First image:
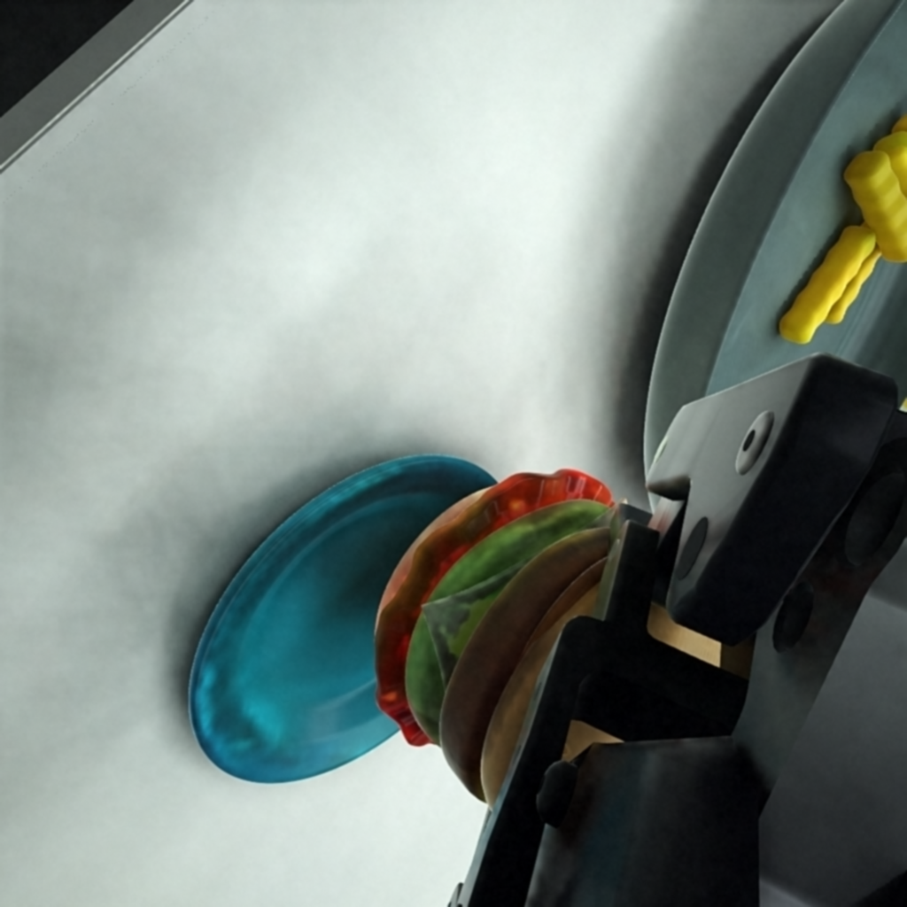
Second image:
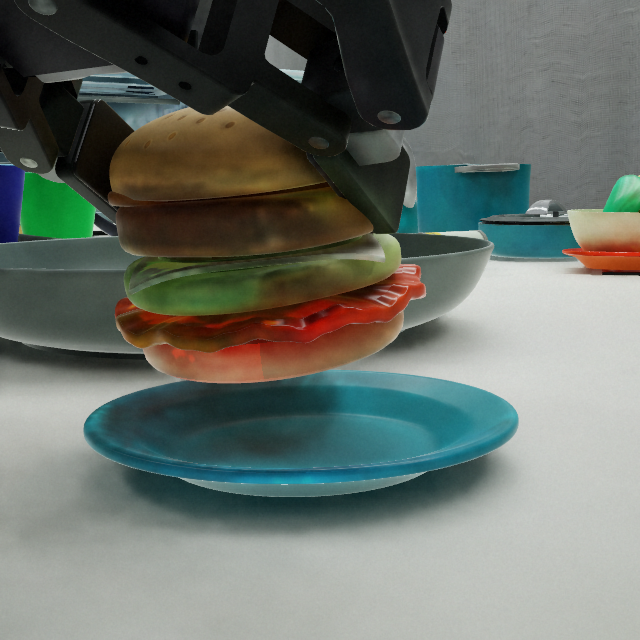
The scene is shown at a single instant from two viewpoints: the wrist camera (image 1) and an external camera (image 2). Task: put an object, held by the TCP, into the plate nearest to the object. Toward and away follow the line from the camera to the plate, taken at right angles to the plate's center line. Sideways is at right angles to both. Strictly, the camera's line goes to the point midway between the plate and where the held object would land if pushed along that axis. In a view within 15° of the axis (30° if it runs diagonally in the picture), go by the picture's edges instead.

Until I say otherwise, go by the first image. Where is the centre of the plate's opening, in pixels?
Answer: (382, 627)
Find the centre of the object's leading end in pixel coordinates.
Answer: (475, 588)
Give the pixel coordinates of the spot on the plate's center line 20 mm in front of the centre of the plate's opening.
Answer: (428, 676)
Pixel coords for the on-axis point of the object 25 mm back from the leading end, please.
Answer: (538, 643)
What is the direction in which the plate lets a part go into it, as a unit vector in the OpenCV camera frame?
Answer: [-0.64, -0.43, 0.64]
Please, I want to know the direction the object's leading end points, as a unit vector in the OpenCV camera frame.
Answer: [-0.58, -0.38, 0.72]
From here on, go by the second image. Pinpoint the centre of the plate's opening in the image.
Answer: (301, 409)
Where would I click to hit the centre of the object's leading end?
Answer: (273, 350)
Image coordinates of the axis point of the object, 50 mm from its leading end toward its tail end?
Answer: (250, 154)
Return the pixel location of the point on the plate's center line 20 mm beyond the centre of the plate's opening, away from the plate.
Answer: (299, 324)
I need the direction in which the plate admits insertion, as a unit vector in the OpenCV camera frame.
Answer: [0.02, 0.99, 0.14]
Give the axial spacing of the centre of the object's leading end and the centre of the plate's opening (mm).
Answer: 10.1 mm
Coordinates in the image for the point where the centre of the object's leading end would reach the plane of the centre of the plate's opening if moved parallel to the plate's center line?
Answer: (274, 388)
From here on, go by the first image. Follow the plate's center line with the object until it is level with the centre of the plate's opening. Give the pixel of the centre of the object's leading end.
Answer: (451, 567)
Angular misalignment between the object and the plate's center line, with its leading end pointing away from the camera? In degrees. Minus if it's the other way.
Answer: +7
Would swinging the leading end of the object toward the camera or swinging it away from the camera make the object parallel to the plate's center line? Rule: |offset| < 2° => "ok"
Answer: toward
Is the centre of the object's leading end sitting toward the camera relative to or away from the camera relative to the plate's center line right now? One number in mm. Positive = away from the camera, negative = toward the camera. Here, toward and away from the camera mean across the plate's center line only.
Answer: +5.6
